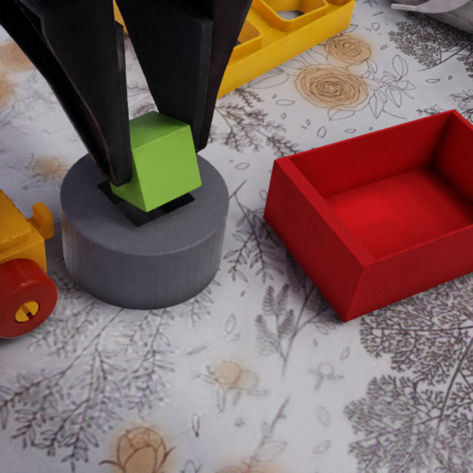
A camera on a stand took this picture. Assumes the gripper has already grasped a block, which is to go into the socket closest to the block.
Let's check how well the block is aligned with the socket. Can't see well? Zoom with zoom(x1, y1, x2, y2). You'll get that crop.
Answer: zoom(60, 100, 270, 310)
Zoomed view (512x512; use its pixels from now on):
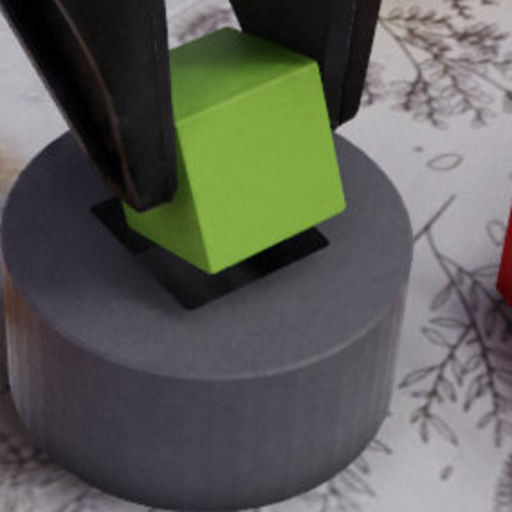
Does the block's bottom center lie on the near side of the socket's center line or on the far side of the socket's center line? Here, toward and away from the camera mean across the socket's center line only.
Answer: near side
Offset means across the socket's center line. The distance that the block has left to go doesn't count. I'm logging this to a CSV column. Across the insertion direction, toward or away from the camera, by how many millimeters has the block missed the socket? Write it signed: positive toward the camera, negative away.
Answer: 4.6
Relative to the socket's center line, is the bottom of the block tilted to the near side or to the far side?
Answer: near side
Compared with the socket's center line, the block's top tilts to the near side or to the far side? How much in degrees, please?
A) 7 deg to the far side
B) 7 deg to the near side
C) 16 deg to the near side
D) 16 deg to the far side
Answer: D
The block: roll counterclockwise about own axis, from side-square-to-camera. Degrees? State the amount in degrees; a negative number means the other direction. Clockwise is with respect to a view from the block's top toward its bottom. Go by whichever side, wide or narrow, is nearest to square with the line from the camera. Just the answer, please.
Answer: 27
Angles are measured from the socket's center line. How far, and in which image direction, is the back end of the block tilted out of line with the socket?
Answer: 14° to the left
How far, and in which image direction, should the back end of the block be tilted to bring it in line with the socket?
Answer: 14° to the right
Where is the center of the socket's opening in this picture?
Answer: (210, 226)
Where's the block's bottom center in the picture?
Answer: (236, 220)
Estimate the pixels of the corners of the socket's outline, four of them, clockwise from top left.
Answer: (87, 207), (230, 146), (332, 244), (187, 312)
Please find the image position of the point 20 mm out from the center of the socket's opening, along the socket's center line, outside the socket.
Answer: (214, 128)
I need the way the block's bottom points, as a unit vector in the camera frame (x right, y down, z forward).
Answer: [0.15, 0.85, 0.51]
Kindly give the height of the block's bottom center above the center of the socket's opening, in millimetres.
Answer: 5.8
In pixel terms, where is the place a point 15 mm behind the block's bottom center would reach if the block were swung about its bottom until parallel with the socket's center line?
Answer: (240, 145)
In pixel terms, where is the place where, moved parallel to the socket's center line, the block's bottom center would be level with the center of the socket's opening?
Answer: (235, 247)
